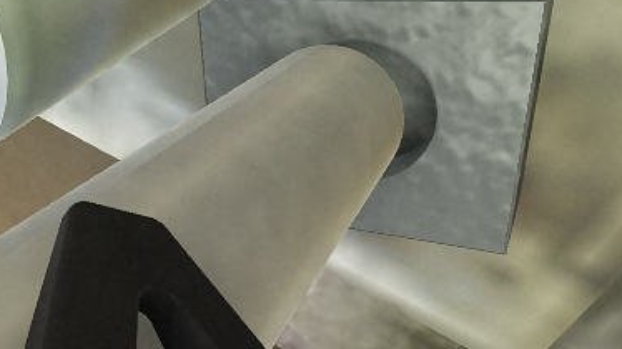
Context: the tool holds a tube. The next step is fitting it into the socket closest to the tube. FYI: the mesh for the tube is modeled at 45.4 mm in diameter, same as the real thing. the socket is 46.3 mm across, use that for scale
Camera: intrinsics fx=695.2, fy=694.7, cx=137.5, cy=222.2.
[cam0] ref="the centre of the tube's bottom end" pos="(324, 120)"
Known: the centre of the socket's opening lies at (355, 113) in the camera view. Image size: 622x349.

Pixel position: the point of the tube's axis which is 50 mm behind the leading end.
(268, 176)
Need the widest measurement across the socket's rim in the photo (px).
156 px
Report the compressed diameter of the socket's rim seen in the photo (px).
140 px
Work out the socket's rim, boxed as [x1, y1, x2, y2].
[283, 38, 437, 180]
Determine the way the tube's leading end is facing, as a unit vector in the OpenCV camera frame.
[0.49, -0.39, 0.78]
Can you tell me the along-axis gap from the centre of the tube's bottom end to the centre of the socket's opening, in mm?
6.6 mm
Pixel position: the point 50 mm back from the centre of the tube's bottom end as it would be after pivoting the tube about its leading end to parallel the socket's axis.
(263, 200)
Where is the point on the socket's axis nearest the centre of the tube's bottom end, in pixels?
(349, 121)
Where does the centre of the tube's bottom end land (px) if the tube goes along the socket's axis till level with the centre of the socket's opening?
(331, 112)
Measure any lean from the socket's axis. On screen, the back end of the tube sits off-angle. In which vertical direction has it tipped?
Up
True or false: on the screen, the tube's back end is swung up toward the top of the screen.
True
